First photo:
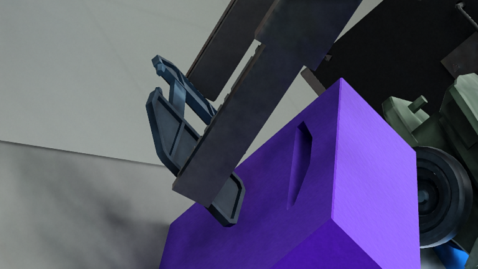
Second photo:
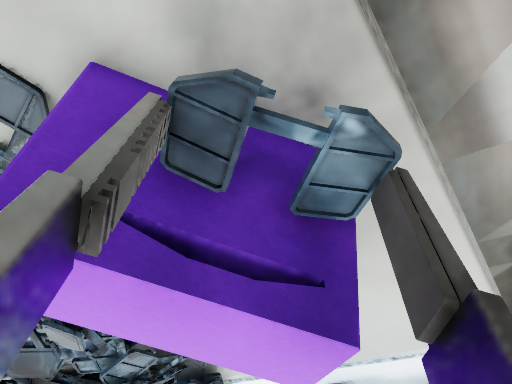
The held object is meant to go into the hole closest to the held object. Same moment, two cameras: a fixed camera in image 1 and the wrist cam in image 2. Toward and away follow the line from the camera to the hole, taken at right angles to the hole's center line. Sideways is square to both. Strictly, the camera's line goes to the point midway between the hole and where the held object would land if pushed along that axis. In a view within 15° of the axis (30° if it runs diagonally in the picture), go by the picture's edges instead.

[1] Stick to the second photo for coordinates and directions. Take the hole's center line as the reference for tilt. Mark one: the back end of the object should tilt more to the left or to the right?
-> right

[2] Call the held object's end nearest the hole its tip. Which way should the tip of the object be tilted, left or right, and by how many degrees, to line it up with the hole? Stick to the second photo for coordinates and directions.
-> Left, 4 degrees

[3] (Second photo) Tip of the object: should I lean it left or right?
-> Left.

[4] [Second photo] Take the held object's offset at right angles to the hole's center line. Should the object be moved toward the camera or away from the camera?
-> toward the camera

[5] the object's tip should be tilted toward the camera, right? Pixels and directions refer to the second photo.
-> yes
